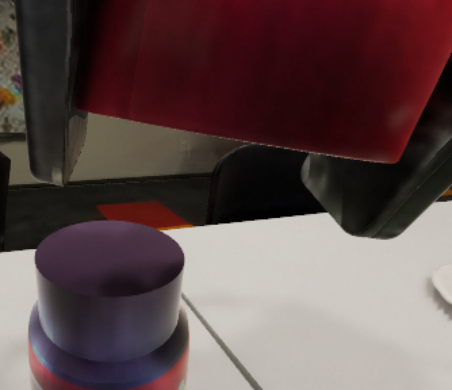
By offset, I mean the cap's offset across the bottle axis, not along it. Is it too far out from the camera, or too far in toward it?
Too far in toward the camera, 13.6 mm.

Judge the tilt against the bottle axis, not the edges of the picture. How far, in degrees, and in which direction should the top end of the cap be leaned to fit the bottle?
8° to the left

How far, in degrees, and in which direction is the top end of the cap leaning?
8° to the right

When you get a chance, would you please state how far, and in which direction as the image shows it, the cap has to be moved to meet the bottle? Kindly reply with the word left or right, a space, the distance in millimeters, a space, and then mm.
left 21.3 mm

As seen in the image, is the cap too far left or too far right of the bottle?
Too far right
